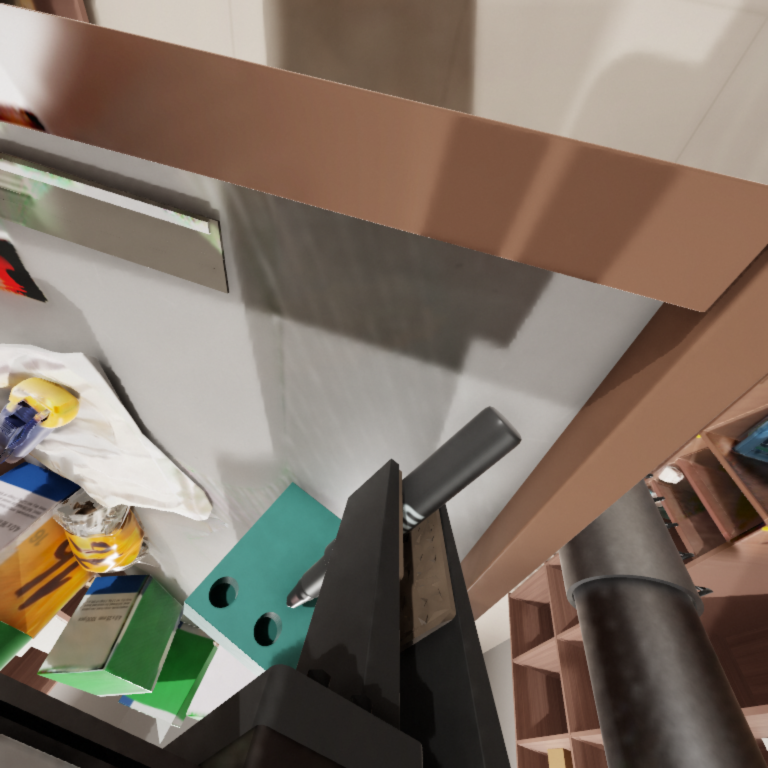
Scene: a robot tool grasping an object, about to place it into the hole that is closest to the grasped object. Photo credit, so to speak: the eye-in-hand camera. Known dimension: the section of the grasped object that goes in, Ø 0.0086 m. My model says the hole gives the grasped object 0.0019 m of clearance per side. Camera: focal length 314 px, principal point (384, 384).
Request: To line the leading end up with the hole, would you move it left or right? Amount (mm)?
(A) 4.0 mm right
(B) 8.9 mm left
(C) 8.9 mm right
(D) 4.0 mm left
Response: D

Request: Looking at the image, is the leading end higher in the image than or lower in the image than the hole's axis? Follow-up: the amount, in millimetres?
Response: 6.7 mm higher

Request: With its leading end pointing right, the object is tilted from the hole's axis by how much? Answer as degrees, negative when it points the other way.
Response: -19.2

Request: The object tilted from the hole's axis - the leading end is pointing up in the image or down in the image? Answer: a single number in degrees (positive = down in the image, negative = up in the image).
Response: +15.8

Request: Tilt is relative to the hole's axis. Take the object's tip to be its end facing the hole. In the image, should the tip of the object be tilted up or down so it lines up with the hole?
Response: up
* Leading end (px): (287, 604)
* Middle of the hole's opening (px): (268, 628)
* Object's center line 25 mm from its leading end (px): (322, 574)
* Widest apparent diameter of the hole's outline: 36 px
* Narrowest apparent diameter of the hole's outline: 27 px
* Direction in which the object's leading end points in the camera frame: [-0.67, 0.69, 0.28]

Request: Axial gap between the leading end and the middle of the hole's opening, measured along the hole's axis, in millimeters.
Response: Hard to tell from nearly end-on: probably 8 to 28 mm. A look from the side would help.
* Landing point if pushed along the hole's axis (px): (280, 611)
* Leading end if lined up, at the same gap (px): (274, 622)
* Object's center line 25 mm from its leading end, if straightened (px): (301, 590)
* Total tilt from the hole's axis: 25.3°
